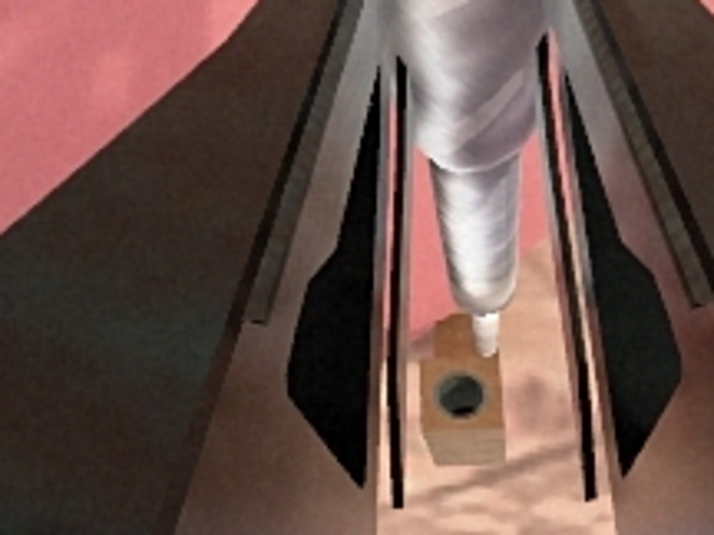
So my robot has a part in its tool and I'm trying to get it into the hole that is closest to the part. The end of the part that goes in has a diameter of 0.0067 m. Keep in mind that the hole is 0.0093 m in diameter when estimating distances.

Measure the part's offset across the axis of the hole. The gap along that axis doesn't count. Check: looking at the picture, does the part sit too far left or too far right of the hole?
Too far right
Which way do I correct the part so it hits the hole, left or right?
left
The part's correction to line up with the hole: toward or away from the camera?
Toward
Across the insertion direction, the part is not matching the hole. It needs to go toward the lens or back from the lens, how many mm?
Toward the lens, 7.1 mm.
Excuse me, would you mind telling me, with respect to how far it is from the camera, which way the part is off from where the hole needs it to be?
Too far from the camera
